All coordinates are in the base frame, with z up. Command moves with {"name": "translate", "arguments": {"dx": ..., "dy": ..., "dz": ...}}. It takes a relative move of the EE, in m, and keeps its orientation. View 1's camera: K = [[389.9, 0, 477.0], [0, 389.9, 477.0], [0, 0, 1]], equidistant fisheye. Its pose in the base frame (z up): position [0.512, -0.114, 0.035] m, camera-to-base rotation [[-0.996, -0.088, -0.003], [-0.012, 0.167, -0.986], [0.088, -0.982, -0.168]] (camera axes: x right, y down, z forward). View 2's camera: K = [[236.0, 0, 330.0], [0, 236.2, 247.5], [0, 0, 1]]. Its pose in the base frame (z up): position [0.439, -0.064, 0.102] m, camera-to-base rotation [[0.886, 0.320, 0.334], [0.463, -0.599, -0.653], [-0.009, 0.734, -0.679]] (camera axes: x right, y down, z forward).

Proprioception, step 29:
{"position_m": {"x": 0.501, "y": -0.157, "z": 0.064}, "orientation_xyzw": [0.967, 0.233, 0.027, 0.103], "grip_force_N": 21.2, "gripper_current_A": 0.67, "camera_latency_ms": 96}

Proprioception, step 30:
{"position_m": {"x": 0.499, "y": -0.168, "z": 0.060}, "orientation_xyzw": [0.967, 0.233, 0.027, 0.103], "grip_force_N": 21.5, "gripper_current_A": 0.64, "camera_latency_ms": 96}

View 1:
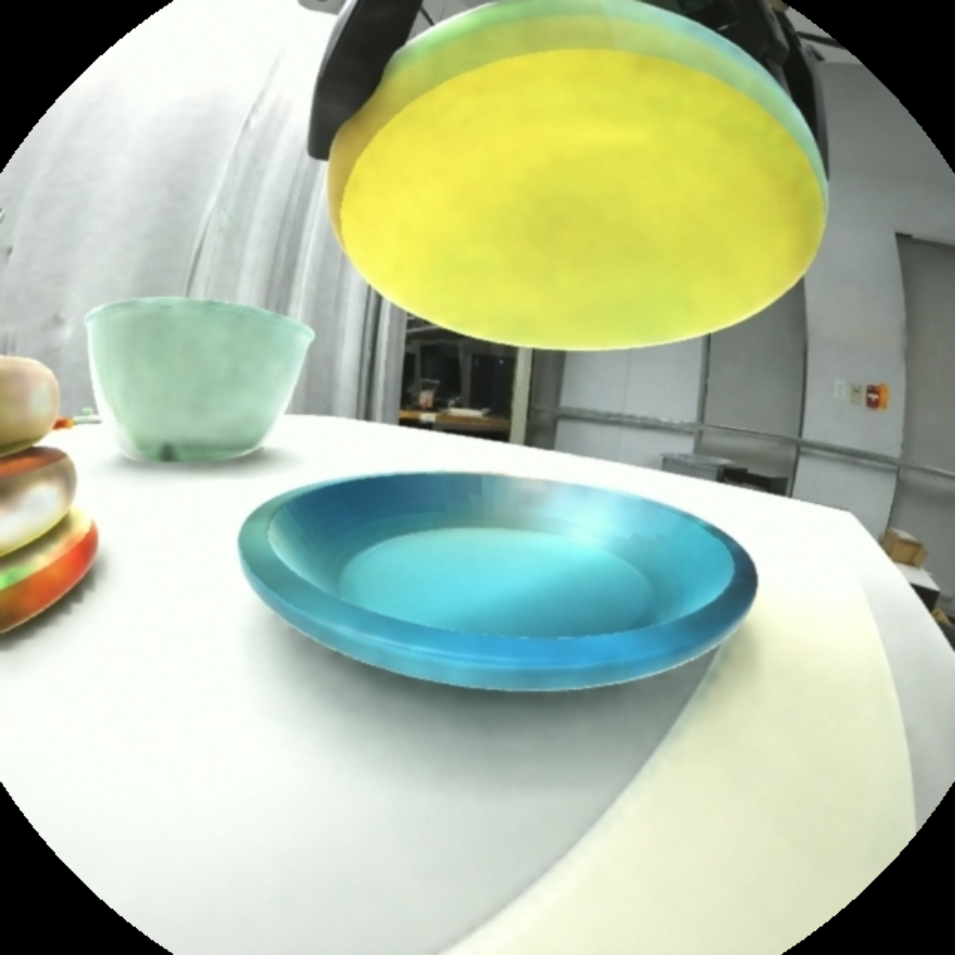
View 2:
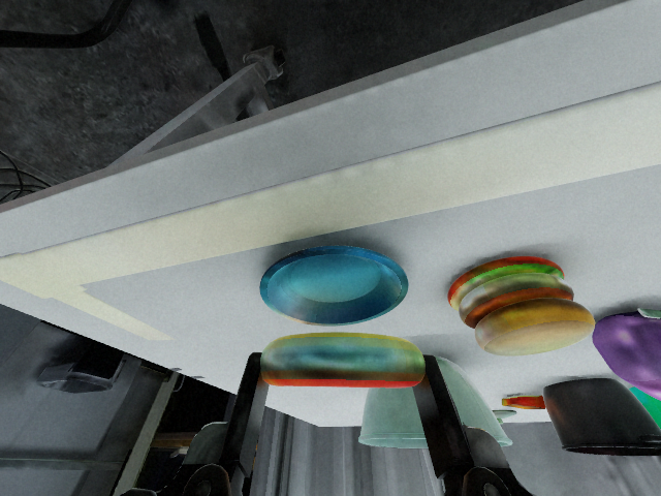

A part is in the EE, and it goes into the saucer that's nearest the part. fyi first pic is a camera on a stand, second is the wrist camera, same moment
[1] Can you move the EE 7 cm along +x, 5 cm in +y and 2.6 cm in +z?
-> {"name": "translate", "arguments": {"dx": 0.070, "dy": 0.050, "dz": 0.026}}
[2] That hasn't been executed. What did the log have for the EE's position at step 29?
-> {"x": 0.501, "y": -0.157, "z": 0.064}
